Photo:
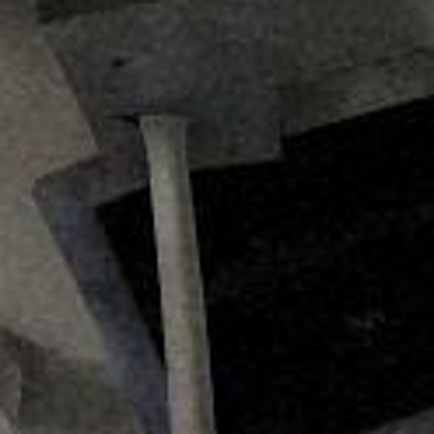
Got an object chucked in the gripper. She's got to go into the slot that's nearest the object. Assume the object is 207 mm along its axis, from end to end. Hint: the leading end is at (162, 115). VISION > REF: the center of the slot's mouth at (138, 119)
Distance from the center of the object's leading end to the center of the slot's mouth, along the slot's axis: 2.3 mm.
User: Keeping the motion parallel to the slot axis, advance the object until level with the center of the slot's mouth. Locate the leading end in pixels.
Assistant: (161, 109)
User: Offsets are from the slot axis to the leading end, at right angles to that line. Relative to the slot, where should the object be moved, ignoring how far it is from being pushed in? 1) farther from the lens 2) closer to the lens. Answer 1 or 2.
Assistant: 1
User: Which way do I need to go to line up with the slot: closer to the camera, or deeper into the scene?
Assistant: Deeper into the scene.
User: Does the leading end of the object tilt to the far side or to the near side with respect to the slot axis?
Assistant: far side
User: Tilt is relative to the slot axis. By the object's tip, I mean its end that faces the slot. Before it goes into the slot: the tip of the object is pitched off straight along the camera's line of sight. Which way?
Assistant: Away from the lens
